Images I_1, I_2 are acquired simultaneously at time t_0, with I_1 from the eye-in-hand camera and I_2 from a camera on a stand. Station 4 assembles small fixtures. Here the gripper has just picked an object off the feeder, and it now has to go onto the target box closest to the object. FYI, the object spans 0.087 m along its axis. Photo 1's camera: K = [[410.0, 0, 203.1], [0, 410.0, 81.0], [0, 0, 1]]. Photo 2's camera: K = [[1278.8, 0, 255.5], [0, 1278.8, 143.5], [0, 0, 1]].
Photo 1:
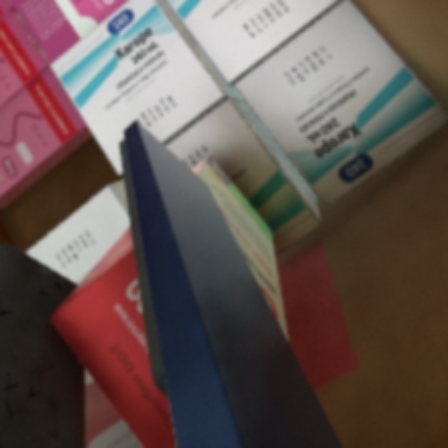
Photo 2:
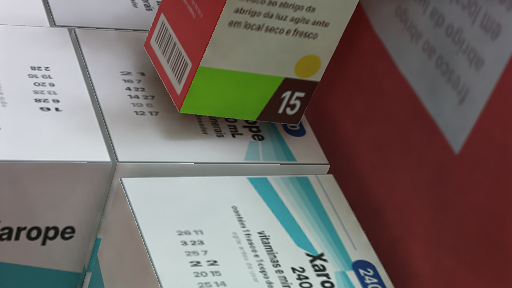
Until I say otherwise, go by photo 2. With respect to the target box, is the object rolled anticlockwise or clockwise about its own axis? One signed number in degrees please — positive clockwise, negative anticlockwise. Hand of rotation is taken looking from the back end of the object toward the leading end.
-3

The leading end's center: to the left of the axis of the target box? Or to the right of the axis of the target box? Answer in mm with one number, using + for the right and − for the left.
5

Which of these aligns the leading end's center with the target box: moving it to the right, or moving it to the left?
Left

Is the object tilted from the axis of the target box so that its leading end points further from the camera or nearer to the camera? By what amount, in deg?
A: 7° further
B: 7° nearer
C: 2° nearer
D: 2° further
B

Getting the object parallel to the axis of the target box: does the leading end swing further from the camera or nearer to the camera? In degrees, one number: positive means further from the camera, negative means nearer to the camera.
7

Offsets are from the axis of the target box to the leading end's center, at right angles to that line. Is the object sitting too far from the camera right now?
No

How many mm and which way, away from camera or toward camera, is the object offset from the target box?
2 mm toward the camera.
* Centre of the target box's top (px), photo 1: (215, 200)
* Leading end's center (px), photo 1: (209, 216)
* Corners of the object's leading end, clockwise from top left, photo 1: (149, 204), (209, 154), (271, 230), (208, 280)
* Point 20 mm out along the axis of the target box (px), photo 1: (205, 210)
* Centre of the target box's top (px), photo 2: (199, 94)
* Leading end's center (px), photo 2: (220, 86)
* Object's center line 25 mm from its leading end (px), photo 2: (251, 14)
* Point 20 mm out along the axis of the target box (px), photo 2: (216, 39)
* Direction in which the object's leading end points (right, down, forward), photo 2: [-0.37, 0.79, 0.49]
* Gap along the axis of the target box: 7 mm
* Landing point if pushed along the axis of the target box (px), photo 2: (214, 104)
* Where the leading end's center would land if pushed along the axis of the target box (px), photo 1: (212, 213)

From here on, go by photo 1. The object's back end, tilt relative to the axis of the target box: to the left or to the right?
Right

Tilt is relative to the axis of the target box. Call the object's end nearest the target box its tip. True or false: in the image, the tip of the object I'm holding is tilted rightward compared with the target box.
False
